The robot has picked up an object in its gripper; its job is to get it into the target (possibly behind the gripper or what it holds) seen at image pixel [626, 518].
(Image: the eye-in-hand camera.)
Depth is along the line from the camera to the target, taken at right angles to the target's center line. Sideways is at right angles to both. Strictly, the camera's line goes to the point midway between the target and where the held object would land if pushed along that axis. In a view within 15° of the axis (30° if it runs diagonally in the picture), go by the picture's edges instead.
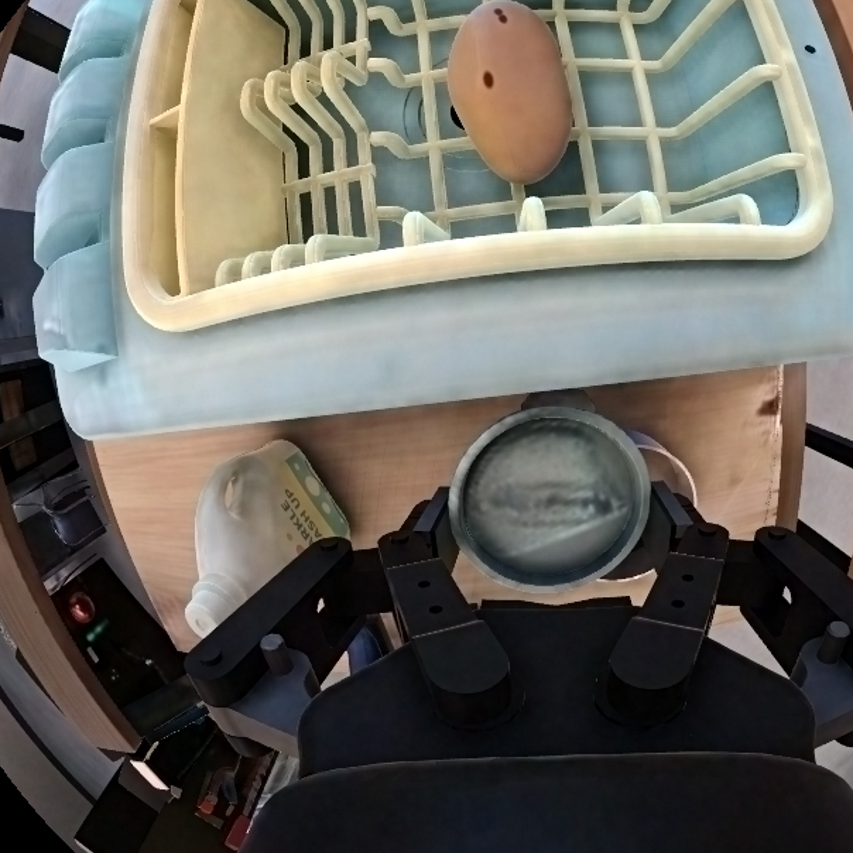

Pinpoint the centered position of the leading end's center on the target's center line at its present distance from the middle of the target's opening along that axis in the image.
(640, 540)

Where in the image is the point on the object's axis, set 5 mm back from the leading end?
(551, 504)

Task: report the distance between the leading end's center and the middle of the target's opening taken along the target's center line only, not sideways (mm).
18 mm

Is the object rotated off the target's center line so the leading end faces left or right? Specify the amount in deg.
left, 0.6°

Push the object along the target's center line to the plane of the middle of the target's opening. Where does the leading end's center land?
(543, 478)

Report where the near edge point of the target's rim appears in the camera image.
(598, 456)

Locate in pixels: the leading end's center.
(549, 498)

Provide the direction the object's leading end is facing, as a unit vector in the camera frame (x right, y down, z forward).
[-0.05, -0.18, 0.98]

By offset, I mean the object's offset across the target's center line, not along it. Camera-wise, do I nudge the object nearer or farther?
farther

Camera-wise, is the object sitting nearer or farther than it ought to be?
nearer

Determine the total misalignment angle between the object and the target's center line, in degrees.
0.9°
